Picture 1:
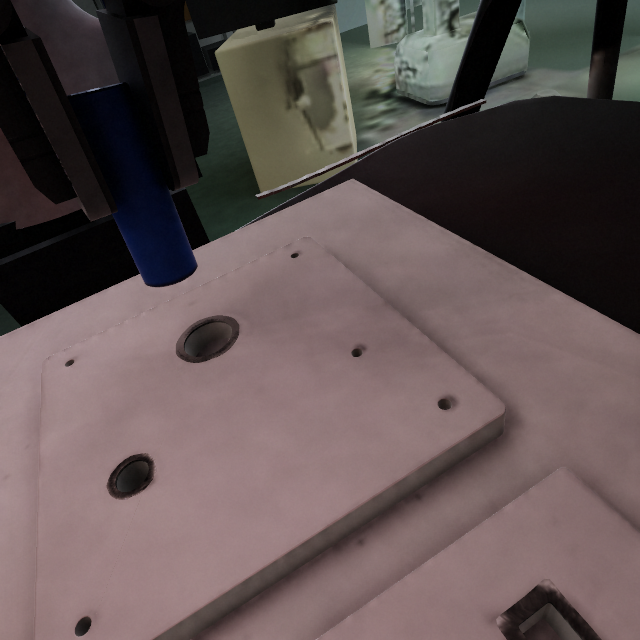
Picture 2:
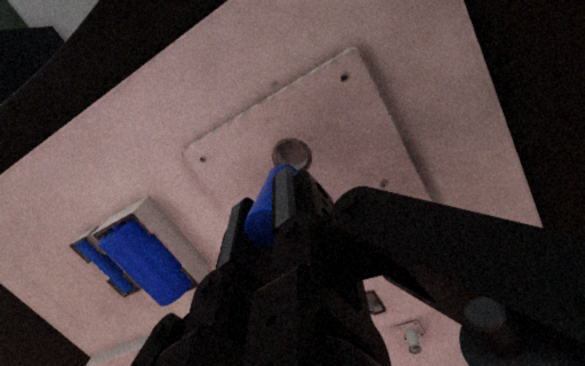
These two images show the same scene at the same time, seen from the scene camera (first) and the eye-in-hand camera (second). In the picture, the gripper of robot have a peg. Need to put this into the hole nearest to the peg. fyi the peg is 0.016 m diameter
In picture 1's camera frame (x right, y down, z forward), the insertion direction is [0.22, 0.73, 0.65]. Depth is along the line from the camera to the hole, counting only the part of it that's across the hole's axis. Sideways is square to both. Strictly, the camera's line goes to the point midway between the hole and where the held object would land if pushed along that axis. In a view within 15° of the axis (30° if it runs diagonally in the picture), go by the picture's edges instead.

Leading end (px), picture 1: (171, 274)
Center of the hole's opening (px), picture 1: (207, 338)
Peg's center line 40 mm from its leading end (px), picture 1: (111, 131)
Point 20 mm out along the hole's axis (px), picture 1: (182, 292)
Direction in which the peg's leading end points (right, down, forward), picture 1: [0.18, 0.81, 0.55]
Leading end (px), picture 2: (284, 179)
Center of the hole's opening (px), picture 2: (292, 157)
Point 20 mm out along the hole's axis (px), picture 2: (287, 173)
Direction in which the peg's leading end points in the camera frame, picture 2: [0.10, -0.35, 0.93]
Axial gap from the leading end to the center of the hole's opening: 26.7 mm
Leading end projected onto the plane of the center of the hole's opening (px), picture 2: (291, 157)
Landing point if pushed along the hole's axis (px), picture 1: (206, 337)
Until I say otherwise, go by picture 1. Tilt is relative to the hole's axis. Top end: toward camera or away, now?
away
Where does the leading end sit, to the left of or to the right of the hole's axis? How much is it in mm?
Left, 0.3 mm
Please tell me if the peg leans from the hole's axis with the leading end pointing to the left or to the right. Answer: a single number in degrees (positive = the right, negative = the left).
-5
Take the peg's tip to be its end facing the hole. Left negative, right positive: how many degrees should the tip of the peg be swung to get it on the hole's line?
5°
